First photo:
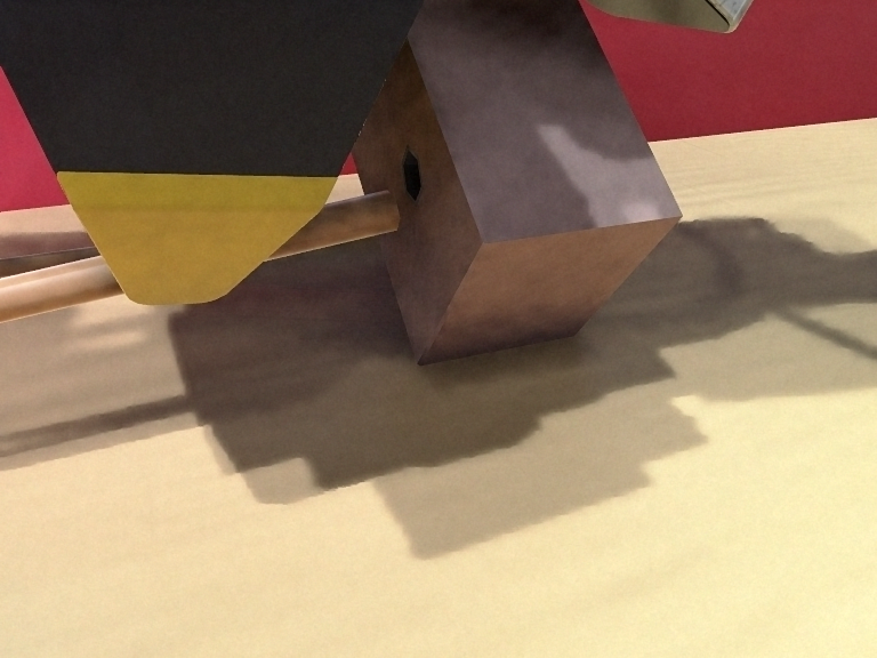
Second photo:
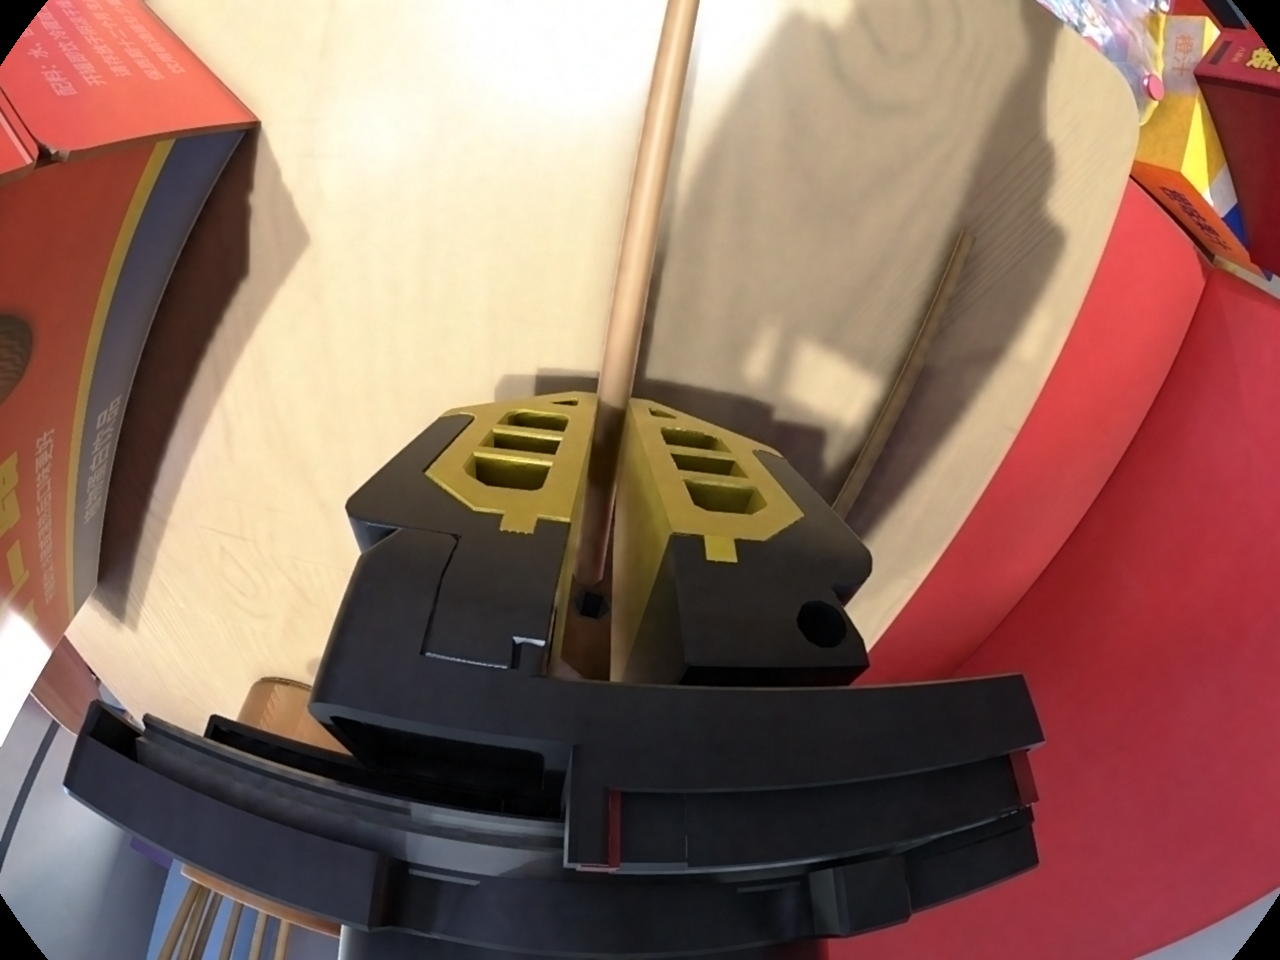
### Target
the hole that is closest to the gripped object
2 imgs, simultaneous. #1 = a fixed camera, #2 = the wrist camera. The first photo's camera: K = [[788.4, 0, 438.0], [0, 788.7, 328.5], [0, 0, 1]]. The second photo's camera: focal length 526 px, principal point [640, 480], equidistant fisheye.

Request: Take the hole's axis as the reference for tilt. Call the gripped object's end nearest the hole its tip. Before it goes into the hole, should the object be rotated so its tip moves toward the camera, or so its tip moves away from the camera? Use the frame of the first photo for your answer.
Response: It should be rotated so its tip moves toward the camera.

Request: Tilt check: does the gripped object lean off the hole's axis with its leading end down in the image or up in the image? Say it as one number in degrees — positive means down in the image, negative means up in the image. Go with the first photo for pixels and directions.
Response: -6
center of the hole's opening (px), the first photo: [412, 175]
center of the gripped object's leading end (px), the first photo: [392, 210]
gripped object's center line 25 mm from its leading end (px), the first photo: [263, 239]
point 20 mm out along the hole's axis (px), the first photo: [309, 186]
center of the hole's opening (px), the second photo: [592, 605]
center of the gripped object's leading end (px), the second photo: [587, 575]
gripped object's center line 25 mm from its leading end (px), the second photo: [598, 496]
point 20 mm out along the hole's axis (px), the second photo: [606, 551]
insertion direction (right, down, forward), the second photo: [-0.23, 0.79, 0.57]
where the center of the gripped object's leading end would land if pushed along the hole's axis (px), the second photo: [584, 588]
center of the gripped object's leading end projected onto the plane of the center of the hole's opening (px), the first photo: [416, 207]

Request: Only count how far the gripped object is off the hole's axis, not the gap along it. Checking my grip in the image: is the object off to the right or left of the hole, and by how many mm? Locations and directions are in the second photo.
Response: Left, 3.0 mm
